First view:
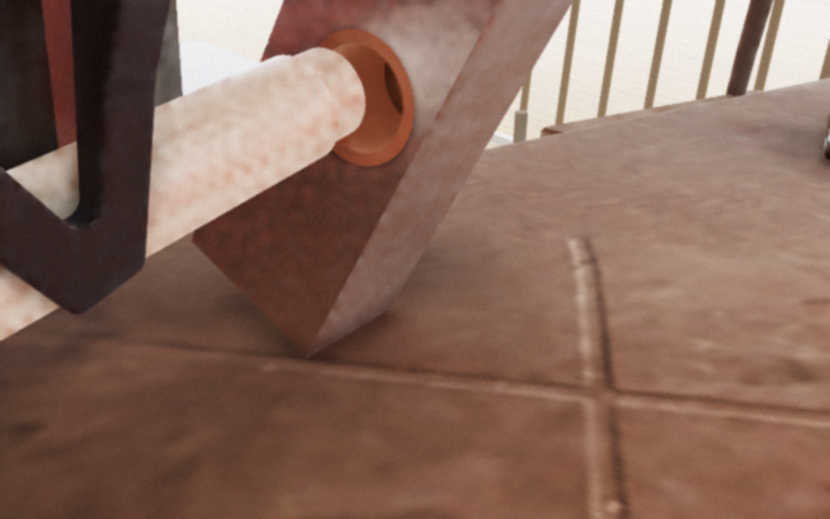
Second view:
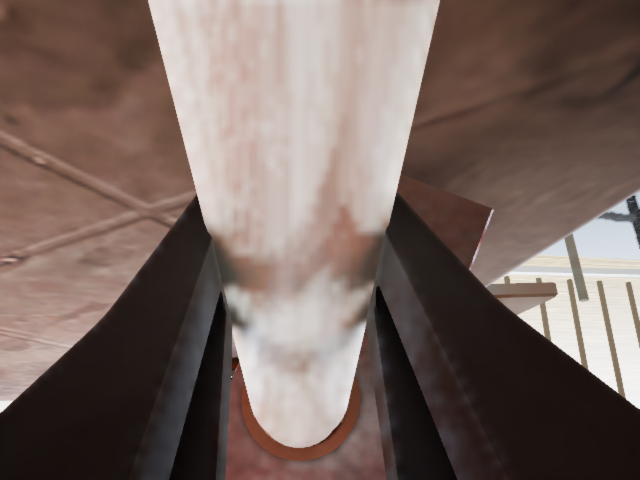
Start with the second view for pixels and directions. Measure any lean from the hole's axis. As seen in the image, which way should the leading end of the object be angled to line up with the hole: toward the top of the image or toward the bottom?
top
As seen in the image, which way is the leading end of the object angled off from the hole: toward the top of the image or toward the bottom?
bottom
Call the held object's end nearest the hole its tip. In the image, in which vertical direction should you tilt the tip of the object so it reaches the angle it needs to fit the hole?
Up
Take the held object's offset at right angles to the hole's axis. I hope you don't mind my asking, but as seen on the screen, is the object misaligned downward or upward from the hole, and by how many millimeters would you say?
Downward, 3.5 mm
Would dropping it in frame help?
No
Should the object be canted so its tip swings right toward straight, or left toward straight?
Right
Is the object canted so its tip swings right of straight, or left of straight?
Left
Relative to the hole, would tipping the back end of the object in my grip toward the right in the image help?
No
